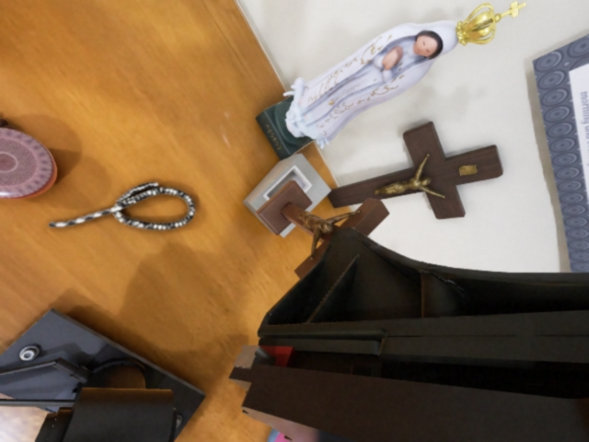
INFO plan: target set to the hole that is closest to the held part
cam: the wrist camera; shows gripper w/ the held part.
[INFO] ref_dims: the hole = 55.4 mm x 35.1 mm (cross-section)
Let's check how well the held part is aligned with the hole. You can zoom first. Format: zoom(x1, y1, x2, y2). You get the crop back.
zoom(220, 110, 380, 270)
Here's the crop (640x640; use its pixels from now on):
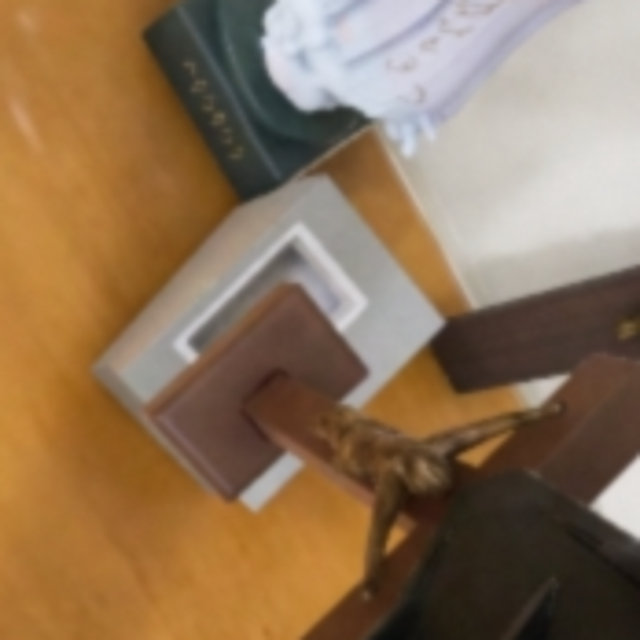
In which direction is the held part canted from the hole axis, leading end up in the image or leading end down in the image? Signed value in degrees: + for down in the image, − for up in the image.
1
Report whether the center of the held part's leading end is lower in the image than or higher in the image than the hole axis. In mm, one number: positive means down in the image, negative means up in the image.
10.8
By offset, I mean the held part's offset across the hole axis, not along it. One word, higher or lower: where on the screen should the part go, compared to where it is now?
higher
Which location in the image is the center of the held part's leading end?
[250, 388]
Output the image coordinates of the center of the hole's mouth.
[273, 323]
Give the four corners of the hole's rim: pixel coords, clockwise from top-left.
[185, 341], [296, 233], [357, 305], [250, 410]
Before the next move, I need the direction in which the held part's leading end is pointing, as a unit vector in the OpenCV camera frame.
[-0.31, -0.18, 0.93]
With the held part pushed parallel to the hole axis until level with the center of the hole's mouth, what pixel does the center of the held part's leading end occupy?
[190, 355]
